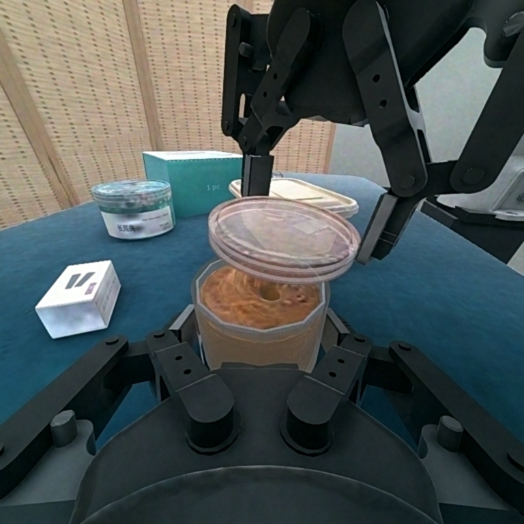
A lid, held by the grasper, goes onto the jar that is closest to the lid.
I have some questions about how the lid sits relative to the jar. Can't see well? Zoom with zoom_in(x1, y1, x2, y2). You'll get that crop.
zoom_in(140, 80, 450, 390)
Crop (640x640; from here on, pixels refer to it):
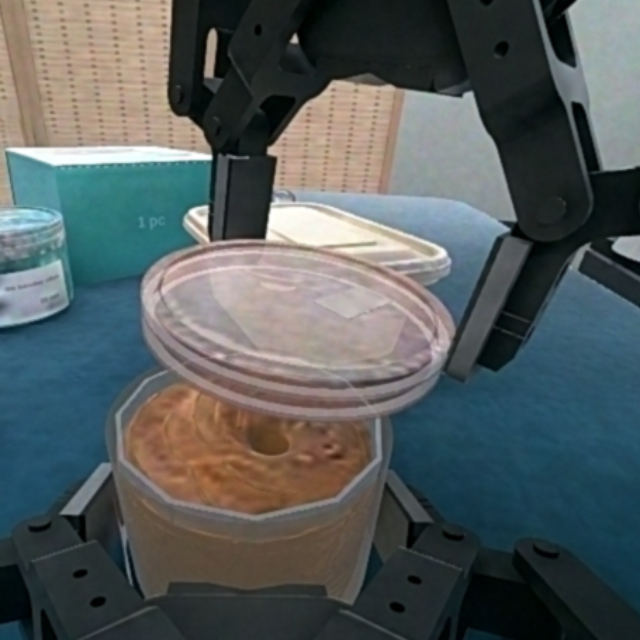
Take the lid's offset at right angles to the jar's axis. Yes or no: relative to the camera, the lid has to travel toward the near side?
Yes
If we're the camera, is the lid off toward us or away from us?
away from us
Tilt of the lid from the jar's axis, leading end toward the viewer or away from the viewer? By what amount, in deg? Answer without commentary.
4° away
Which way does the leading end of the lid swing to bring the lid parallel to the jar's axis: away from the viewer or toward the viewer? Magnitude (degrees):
4° toward
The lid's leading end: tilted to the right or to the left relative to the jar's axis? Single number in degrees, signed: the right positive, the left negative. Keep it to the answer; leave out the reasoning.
-5
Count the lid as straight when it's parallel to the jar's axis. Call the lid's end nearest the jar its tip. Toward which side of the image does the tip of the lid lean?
Left
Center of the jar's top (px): x=249, y=414
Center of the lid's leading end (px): x=291, y=326
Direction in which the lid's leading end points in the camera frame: [-0.11, 0.81, 0.57]
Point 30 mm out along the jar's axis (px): x=252, y=322
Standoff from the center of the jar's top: 23.6 mm
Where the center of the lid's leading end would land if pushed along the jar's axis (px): x=286, y=392
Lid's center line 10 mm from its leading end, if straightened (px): x=294, y=294
